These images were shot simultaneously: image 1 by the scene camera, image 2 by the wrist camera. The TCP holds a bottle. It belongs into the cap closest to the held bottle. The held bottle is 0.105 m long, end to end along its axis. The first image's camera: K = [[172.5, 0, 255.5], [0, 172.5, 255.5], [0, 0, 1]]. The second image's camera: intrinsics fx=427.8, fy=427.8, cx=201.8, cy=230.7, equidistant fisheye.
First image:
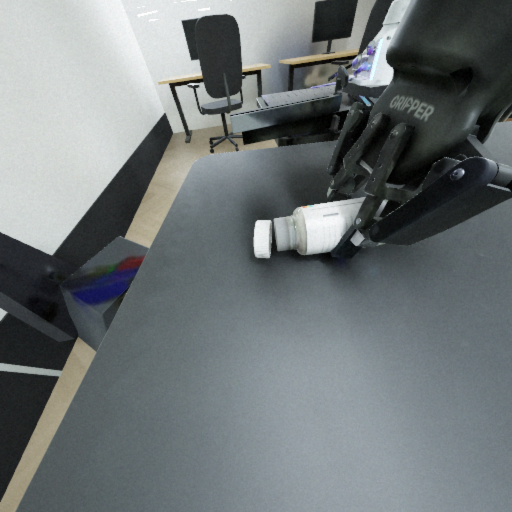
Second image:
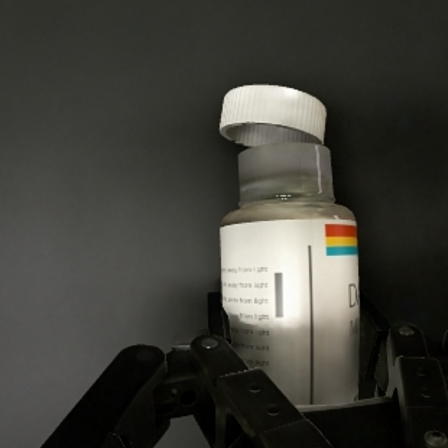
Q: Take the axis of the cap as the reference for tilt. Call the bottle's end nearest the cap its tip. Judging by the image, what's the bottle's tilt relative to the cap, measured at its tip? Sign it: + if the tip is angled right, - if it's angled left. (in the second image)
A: -11°
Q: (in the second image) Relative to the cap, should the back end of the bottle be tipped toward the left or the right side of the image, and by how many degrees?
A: Toward the left side, 11 degrees
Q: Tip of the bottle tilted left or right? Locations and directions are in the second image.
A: Left
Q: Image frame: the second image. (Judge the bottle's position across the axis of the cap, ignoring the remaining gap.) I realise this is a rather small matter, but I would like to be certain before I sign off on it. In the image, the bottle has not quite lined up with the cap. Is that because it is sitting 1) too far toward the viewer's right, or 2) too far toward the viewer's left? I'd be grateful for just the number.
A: 1
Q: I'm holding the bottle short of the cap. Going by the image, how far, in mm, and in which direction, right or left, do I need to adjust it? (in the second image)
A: 6 mm, left
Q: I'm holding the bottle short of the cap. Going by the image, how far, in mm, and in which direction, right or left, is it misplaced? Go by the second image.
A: 6 mm, right
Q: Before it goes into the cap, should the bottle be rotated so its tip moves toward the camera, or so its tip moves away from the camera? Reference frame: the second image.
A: It should be rotated so its tip moves toward the camera.
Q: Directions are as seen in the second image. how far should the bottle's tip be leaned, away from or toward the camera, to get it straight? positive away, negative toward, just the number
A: -2°
